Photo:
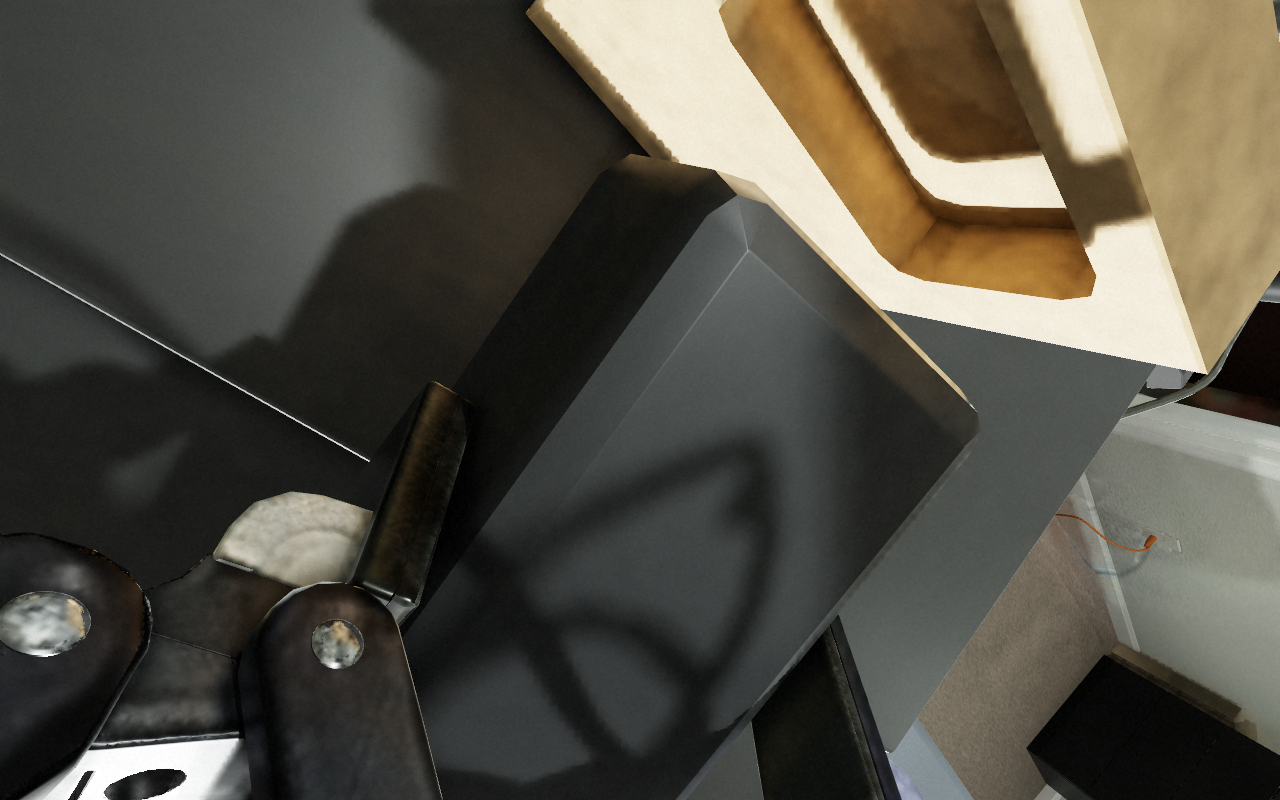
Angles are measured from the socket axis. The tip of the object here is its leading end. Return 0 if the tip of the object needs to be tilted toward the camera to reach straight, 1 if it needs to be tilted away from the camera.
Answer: 1
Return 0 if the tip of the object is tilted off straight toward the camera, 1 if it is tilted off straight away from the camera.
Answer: 0
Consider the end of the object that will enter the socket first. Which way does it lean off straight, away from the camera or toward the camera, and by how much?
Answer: Toward the camera, 10°
